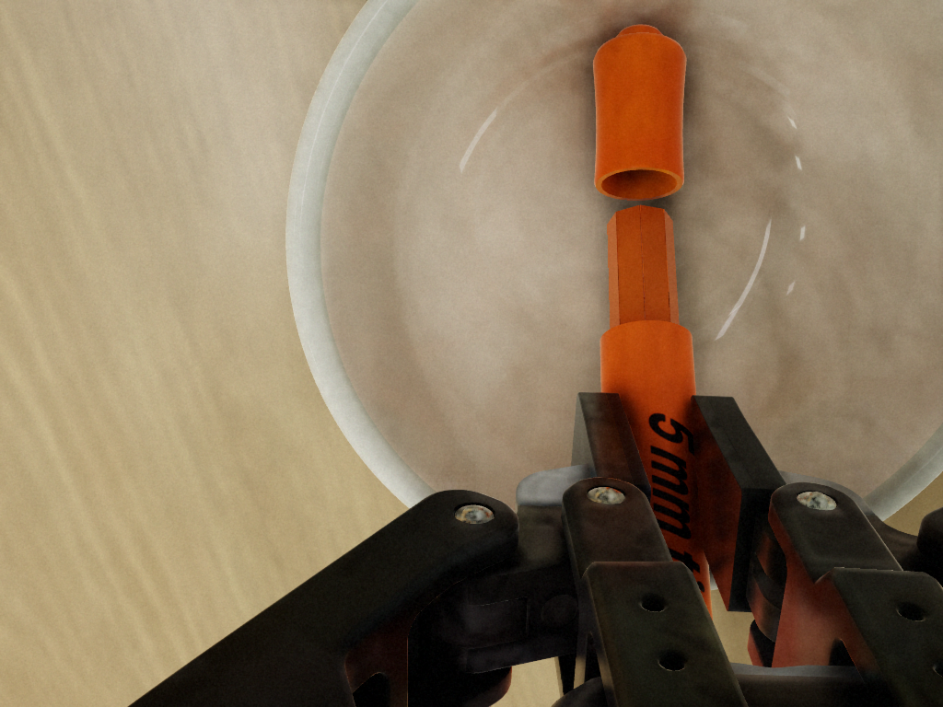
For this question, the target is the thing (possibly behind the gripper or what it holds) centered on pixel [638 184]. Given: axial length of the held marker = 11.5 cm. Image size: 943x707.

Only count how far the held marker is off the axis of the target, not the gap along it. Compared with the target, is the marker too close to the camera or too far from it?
Too far
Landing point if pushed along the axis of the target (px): (639, 203)
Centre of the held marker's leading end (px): (639, 222)
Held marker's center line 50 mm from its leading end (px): (650, 451)
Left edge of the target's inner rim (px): (600, 185)
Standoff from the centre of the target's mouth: 4.4 mm

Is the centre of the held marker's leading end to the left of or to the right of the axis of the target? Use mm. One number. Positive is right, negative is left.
0.2
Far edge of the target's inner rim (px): (638, 198)
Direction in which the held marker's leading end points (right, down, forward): [0.04, -0.91, 0.41]

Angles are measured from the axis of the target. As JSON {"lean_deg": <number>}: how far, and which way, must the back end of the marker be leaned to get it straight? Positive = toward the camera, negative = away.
{"lean_deg": -12}

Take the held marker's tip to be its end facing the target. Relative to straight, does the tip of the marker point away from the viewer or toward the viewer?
away
